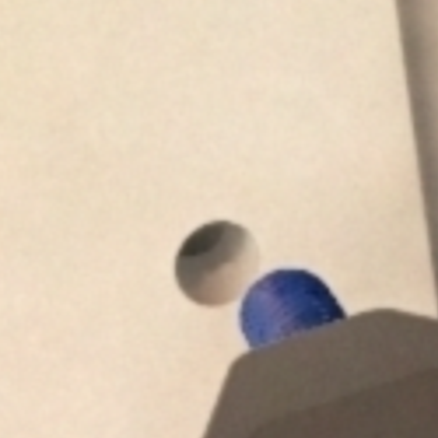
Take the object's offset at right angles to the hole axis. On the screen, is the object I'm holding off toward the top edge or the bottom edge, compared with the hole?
top
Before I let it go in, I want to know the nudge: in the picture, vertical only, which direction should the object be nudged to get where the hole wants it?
Down
